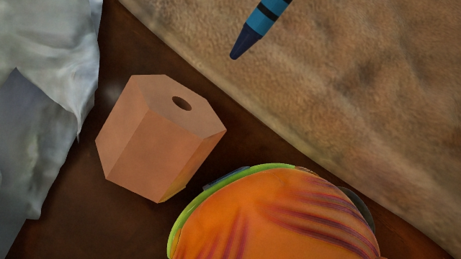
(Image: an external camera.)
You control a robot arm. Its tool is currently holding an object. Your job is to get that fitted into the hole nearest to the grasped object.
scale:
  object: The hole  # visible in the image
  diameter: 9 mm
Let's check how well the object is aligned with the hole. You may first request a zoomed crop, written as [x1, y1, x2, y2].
[100, 0, 330, 230]
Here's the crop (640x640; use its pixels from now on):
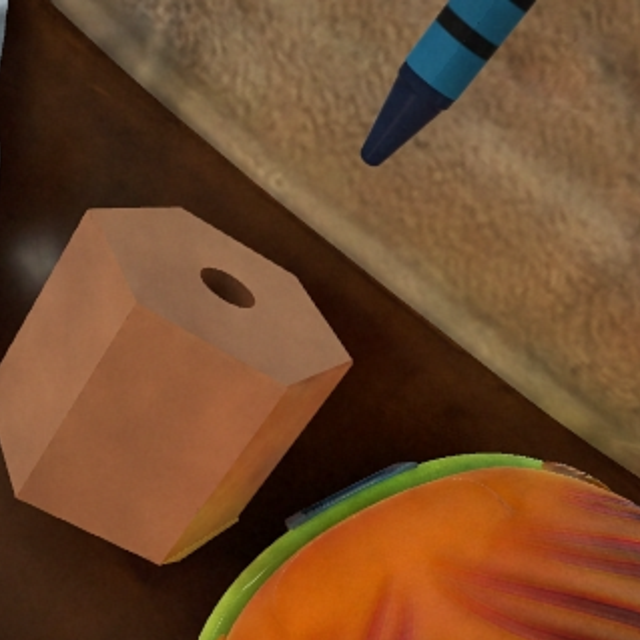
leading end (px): (366, 162)
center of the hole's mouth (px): (228, 287)
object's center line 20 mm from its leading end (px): (473, 24)
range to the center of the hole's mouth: 13.1 cm
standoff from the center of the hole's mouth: 27.6 mm
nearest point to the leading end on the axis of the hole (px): (336, 123)
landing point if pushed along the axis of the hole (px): (249, 333)
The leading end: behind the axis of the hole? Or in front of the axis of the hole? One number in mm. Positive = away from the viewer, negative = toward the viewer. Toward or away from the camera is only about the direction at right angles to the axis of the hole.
-9.1
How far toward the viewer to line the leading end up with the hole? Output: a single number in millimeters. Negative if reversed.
-9.1
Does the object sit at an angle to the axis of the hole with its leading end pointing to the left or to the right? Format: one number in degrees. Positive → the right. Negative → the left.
-3
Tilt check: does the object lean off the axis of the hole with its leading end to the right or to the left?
left
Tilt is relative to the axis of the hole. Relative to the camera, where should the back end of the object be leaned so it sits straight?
Away from the camera
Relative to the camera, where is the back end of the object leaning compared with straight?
Toward the camera
